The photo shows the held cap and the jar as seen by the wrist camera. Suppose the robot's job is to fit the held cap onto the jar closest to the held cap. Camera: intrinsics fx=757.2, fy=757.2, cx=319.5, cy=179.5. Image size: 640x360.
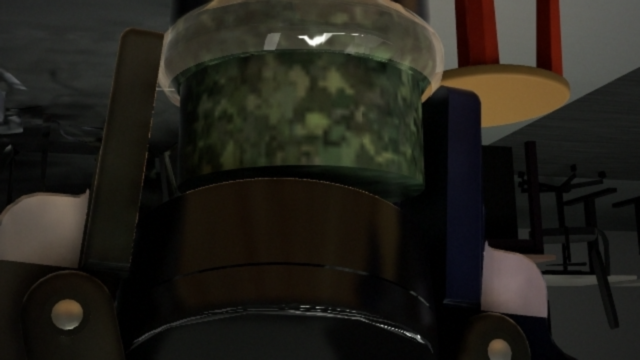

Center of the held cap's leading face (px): (277, 261)
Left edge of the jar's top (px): (177, 191)
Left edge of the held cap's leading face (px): (126, 262)
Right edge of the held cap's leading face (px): (425, 259)
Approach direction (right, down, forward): [-0.01, -0.98, 0.20]
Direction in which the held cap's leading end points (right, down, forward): [-0.03, -0.83, 0.56]
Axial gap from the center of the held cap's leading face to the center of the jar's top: 11.7 mm
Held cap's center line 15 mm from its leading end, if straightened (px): (277, 353)
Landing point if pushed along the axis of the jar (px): (277, 192)
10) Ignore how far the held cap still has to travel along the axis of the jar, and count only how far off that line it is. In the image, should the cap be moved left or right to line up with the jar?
Right
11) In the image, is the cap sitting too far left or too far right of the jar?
Left
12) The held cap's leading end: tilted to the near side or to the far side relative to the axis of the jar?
Far side
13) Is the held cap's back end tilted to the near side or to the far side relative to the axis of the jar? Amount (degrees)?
Near side, 23°
